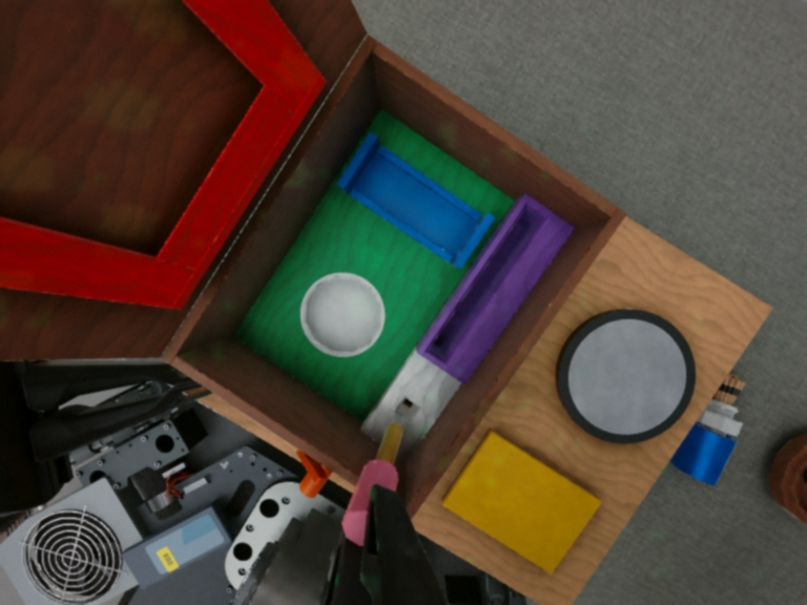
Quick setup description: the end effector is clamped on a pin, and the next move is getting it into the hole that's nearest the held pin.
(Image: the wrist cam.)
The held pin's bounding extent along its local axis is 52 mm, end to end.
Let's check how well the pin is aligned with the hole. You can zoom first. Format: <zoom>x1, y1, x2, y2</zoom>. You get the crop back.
<zoom>330, 370, 460, 500</zoom>
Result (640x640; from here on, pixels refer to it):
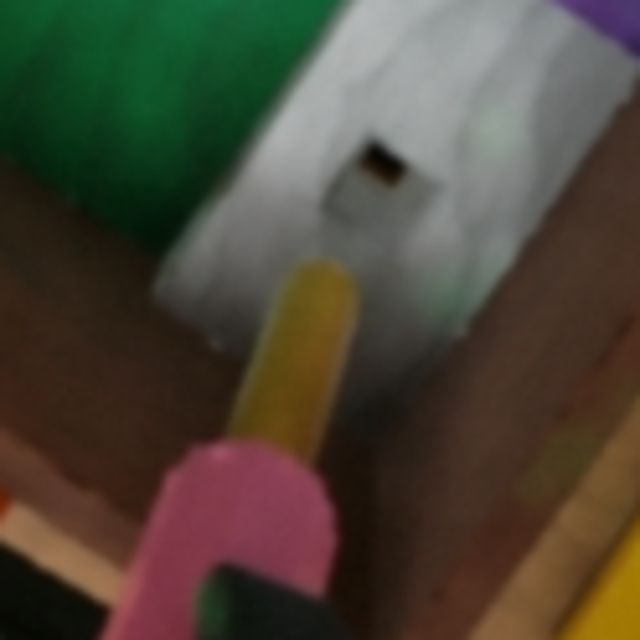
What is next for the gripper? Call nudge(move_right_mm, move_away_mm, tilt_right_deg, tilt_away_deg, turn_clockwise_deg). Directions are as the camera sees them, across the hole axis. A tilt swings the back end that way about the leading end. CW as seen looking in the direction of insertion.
nudge(4.5, 0.6, 8, -11, 0)
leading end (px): (326,276)
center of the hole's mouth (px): (383,196)
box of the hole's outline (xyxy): [319, 133, 447, 258]
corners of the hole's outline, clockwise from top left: (371,133), (447,184), (396,258), (319,208)
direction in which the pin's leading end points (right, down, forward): [0.16, -0.24, 0.96]
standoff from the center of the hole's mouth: 21.9 mm
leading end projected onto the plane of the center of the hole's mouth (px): (333,187)
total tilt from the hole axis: 13°
